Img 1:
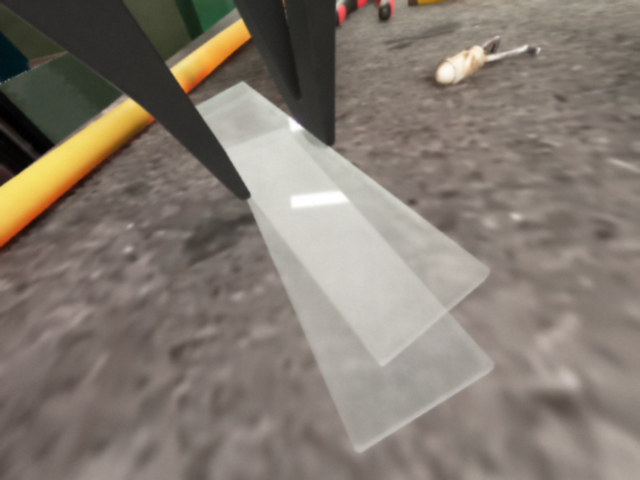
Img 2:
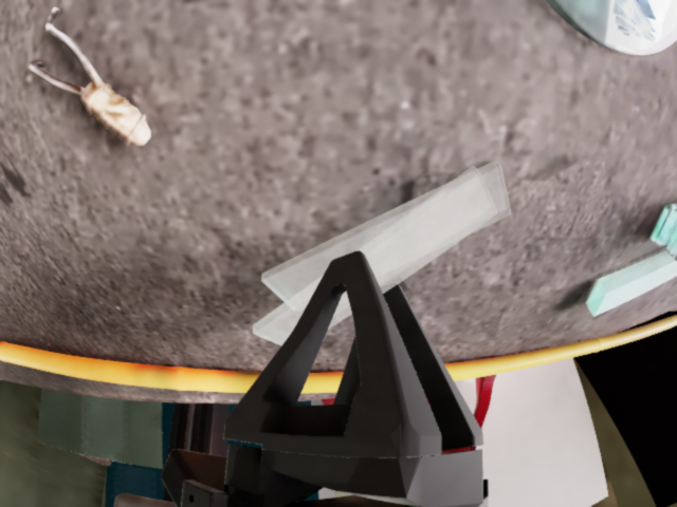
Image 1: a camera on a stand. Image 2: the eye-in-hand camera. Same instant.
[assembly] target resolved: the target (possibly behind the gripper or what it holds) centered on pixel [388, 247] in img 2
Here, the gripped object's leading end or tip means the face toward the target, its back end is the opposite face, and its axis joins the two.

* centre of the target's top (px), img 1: [302, 210]
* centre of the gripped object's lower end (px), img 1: [287, 173]
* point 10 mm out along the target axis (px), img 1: [295, 184]
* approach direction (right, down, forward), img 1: [0.15, 0.65, 0.75]
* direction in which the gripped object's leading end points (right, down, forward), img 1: [0.19, 0.53, 0.83]
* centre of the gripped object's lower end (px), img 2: [369, 269]
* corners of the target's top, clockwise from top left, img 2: [259, 280], [501, 164], [512, 215], [295, 313]
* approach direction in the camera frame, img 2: [-0.09, -0.67, 0.74]
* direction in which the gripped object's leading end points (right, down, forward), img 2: [-0.24, -0.67, 0.70]
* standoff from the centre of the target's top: 7.8 mm
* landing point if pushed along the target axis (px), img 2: [366, 256]
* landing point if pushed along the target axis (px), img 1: [292, 192]
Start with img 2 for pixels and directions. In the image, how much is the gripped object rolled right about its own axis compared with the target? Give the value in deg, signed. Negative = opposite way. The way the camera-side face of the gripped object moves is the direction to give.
-9
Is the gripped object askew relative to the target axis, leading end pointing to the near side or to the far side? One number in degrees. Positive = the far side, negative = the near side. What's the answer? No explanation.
-4
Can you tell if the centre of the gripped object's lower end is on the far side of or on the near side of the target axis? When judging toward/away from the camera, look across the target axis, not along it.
far side
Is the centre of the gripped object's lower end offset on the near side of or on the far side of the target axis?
far side
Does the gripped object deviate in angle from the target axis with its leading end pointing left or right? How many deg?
left, 8°
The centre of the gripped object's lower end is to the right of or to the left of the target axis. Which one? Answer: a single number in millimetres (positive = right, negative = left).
-10.1
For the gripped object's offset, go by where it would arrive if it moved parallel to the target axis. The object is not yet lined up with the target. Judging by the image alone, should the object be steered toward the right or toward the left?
Toward the right
